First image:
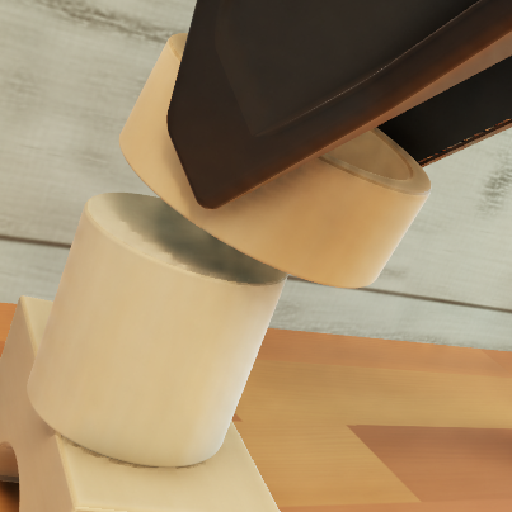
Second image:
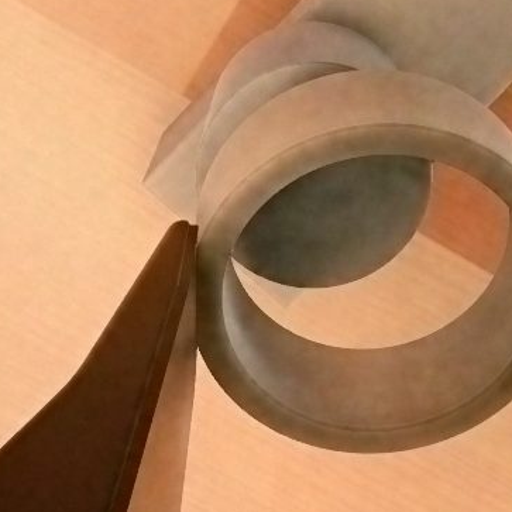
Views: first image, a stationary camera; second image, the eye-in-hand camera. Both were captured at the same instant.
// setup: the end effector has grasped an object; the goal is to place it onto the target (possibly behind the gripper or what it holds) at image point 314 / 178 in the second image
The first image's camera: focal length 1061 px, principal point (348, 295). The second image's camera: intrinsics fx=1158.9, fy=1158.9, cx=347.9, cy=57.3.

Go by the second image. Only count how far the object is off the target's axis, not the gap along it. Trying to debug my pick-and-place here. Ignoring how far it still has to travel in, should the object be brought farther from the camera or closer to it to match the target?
Closer
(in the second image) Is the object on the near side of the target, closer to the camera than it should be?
No
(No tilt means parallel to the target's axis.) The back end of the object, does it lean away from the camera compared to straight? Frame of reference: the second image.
Yes
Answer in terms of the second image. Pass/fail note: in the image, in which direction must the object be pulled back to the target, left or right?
Left
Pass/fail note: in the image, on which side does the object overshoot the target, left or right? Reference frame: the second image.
Right
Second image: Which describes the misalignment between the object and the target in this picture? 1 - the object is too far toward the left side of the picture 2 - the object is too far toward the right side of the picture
2
